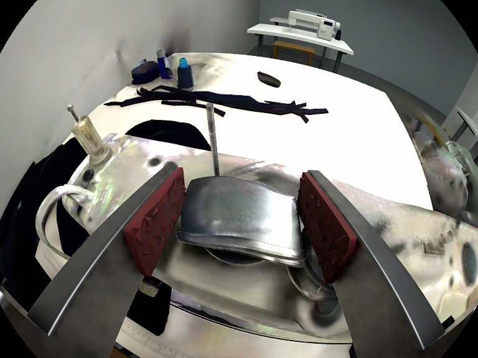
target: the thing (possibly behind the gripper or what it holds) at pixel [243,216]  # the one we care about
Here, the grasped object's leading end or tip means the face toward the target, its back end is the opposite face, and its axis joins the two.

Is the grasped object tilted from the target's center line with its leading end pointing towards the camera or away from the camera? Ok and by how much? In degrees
away, 1°
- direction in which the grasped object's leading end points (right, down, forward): [-0.01, 0.56, 0.83]

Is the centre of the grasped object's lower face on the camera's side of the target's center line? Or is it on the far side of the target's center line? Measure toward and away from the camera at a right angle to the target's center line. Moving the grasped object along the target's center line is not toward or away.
camera's side

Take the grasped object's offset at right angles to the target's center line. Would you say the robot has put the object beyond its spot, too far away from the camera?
No
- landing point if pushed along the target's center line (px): (242, 220)

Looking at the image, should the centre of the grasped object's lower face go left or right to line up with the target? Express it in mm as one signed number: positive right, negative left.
0.2
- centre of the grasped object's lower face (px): (242, 216)
